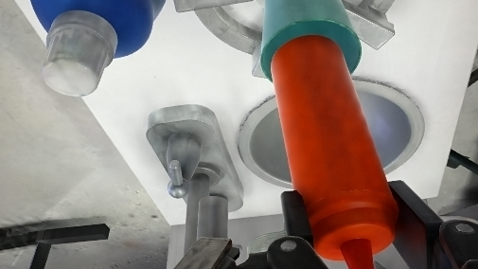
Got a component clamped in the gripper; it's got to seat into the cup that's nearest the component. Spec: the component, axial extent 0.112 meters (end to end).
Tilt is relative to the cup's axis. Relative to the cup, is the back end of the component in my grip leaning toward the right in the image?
Yes
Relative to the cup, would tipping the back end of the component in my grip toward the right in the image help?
No
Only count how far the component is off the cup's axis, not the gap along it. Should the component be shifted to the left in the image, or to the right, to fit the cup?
It should be shifted to the right.
